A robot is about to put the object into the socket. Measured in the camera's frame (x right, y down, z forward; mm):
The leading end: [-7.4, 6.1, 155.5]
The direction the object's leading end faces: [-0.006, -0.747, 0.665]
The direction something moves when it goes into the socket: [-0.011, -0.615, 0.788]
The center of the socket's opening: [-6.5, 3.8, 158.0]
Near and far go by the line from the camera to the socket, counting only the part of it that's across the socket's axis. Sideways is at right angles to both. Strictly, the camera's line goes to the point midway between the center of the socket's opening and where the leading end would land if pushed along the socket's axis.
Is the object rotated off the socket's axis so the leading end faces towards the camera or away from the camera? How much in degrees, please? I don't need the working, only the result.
Towards, 10°
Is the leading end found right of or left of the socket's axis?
Left
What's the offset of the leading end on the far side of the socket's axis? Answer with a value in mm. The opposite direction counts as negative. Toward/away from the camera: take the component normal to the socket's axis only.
0.3
